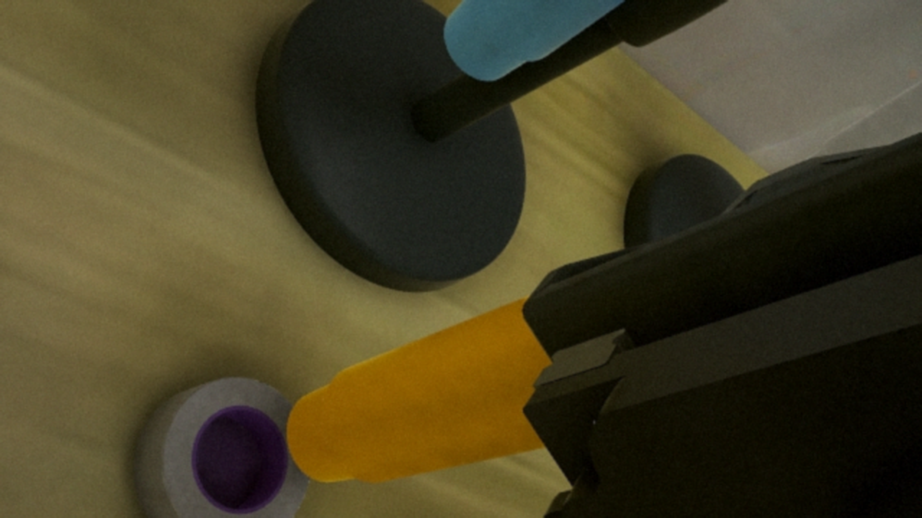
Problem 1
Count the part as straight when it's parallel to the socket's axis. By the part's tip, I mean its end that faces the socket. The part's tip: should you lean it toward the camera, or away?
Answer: away

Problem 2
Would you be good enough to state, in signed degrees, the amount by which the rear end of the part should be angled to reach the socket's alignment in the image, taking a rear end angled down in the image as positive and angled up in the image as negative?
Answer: +3°

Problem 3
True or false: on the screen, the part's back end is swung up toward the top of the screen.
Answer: True

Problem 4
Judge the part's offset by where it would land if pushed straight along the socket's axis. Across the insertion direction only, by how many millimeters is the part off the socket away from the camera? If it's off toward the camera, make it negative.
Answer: +15 mm

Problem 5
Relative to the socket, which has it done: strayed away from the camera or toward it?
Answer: away

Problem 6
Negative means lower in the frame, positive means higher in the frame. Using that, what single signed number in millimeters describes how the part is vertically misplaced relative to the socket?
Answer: +1 mm

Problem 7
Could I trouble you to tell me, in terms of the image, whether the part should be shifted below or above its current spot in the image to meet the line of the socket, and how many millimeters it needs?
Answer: Below, 1 mm

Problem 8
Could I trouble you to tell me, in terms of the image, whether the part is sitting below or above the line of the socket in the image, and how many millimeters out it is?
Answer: Above, 1 mm
